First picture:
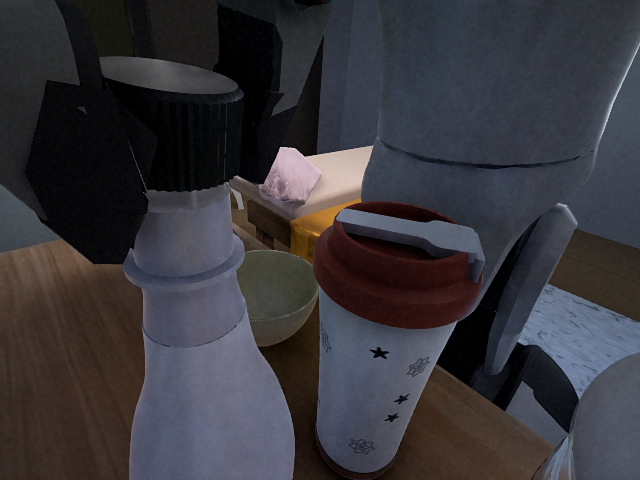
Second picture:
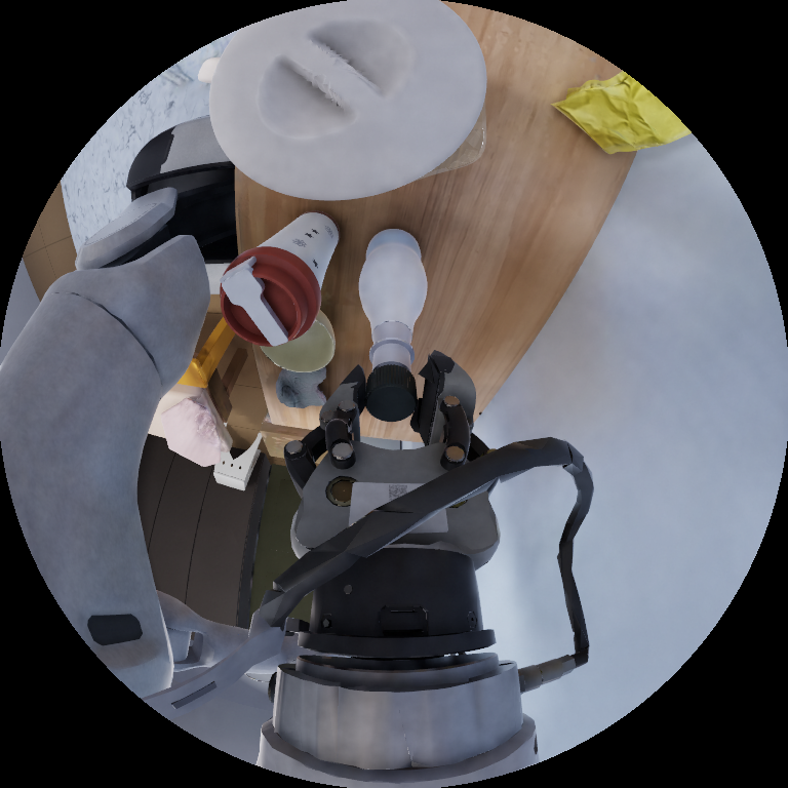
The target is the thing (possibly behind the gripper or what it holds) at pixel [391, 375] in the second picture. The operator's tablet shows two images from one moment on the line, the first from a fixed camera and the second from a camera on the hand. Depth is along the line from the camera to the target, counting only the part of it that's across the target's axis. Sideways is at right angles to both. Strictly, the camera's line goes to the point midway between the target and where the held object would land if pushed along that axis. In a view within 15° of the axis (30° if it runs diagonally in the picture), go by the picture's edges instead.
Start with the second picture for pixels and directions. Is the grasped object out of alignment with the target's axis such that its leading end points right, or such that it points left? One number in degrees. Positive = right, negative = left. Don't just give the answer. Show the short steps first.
Leading end at [391, 384]
10 mm back along its center line: [391, 394]
If it were straight, that would be at [391, 396]
The difference has a component of 0.1 px right
At about 1.63 px/mm, that's 0.1 / 1.63 = 0.1 mm
Its tail end leans asin(0.1 / 10) = 1° that way, so its leading end points left
Final answer: -1
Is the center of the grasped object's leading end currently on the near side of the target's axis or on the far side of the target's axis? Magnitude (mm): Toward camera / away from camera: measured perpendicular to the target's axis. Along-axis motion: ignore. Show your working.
The second picture: leading end at [391, 384], target at [391, 375]
The first picture: leading end at [173, 161], target at [177, 191]
Let g be the gap along the axis, d the offset away from the second picture's camera, and s the offset to the right in the second picture
s ≈ -0.1 mm
In the second picture it looks 5.7 mm out along the axis: 0.73 g + 0.68 d = 5.7
In the first picture it looks 7.4 mm out along the axis: 0.94 g + 0.3 d - 0.17 s = 7.4
Solving: g = 7.9 mm, d = -0.1 mm
Final answer: Near side, 0.1 mm
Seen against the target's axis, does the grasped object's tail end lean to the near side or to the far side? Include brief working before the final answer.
If it were straight, the grasped object would be seen about 49° from end-on
It's seen about 39° from end-on
Its tail end leans 49 - 39 = 10° to the near side, so its leading end points to the far side
Final answer: Near side
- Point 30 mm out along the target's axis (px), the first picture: [155, 57]
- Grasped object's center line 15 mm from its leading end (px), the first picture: [169, 96]
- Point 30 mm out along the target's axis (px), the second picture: [391, 412]
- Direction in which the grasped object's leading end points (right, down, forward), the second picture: [0.00, -0.66, 0.75]
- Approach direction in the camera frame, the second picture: [0.01, -0.78, 0.63]
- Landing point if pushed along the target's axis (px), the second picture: [391, 375]
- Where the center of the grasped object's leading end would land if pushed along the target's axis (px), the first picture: [178, 191]
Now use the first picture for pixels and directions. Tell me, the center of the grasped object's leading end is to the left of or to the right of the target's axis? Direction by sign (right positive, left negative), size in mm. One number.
0.3
